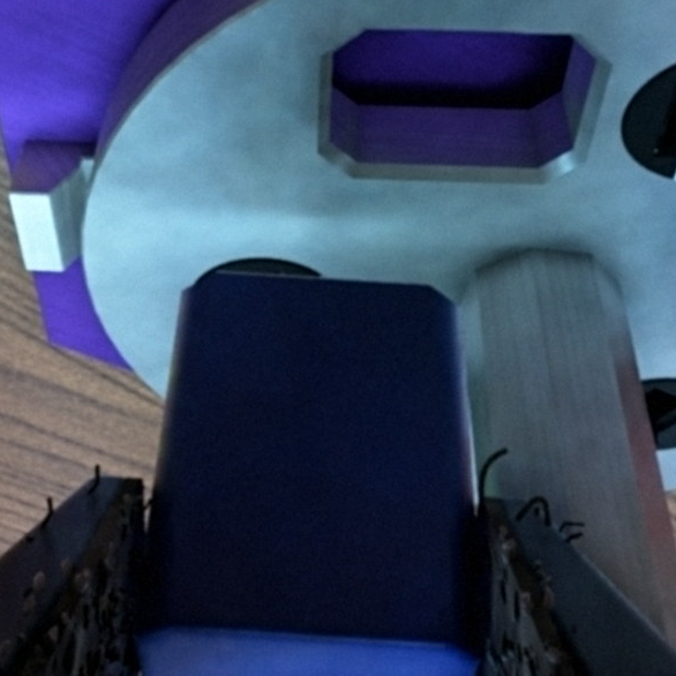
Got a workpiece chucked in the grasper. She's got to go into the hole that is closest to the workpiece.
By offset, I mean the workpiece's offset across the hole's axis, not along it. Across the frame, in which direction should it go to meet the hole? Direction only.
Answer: right

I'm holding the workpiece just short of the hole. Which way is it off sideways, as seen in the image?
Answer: Left.

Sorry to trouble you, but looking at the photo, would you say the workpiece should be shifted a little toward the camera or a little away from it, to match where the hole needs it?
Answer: toward
